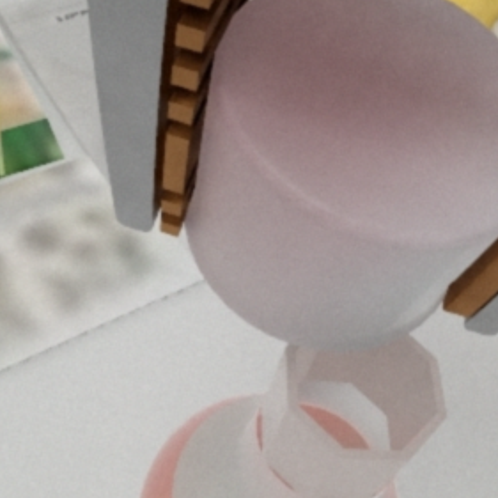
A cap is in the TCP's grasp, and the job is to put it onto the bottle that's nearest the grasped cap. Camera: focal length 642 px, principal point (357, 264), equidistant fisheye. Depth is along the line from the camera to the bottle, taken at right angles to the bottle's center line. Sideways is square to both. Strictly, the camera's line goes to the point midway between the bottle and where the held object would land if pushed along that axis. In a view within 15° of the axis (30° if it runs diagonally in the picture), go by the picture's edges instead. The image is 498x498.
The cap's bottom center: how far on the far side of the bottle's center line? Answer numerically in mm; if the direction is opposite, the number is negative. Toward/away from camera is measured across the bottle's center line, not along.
1
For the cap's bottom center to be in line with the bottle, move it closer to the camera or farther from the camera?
Closer
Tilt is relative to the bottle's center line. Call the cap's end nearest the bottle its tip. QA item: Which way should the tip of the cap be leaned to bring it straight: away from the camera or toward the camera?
The tip should be leaned 12° toward the camera.
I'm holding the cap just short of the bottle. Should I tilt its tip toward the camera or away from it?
Toward the camera.
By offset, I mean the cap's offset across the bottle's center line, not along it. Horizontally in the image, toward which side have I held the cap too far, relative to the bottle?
The left.
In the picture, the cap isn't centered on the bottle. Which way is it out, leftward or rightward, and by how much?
Leftward, 14 mm
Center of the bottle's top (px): (367, 382)
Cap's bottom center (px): (328, 213)
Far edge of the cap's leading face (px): (386, 123)
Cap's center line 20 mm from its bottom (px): (386, 99)
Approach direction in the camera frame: [-0.30, 0.61, 0.74]
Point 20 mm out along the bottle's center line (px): (422, 300)
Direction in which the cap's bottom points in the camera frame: [-0.28, 0.42, 0.86]
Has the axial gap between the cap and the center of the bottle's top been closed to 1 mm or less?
No
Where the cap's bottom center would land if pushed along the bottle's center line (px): (281, 331)
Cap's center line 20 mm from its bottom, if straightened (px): (389, 66)
